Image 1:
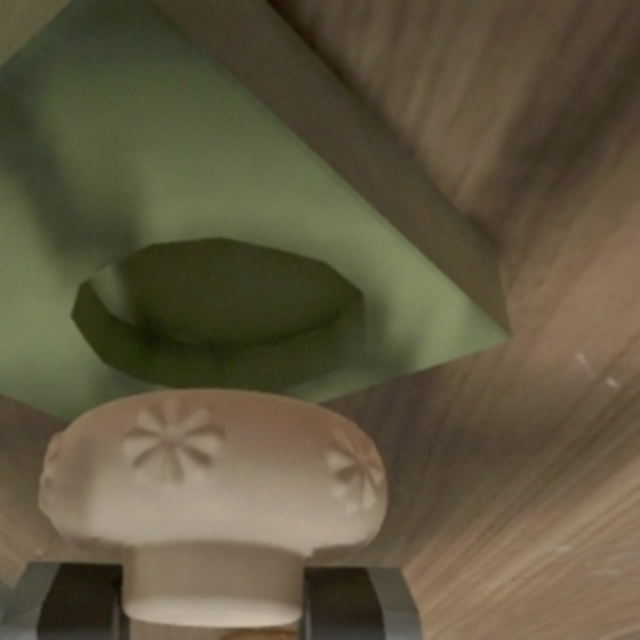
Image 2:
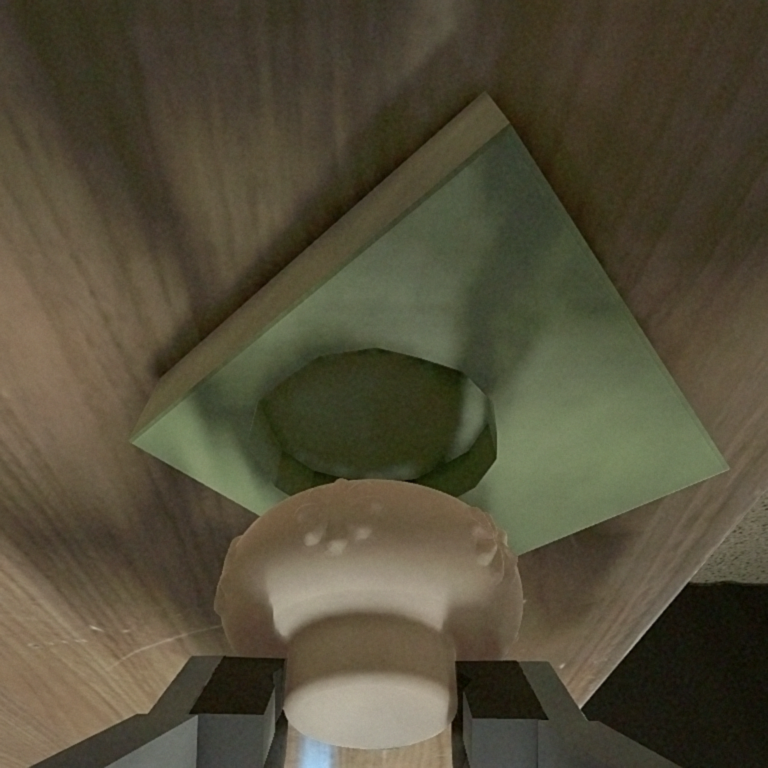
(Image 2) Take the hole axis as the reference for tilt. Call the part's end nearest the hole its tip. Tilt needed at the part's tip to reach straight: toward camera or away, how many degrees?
Toward, 4°
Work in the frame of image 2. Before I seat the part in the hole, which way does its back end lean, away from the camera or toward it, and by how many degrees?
Toward the camera, by 4 degrees.
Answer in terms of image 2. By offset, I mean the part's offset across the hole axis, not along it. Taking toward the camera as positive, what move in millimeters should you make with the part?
5.2 mm
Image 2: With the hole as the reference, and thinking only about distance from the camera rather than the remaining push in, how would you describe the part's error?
Further from the camera than the target
